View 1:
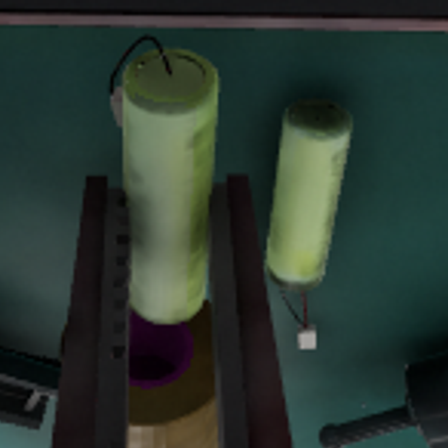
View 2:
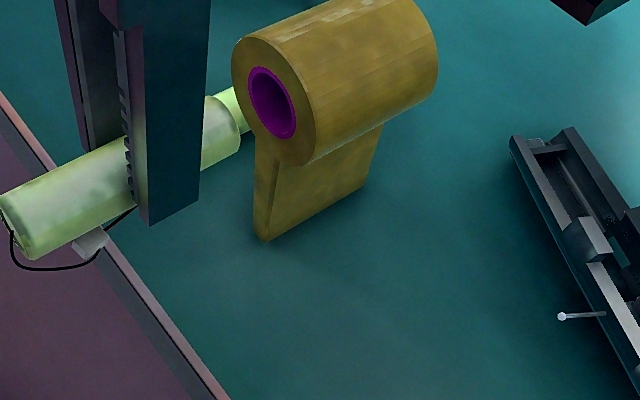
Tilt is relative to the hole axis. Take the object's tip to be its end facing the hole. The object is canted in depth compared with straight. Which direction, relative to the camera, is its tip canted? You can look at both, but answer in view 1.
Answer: Toward the camera

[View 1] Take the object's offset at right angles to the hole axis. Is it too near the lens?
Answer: No

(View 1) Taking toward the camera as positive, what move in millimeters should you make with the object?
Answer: 3.6 mm

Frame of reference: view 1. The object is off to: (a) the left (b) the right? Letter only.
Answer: b

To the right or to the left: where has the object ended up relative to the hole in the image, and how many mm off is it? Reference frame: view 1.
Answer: To the right, 3.4 mm
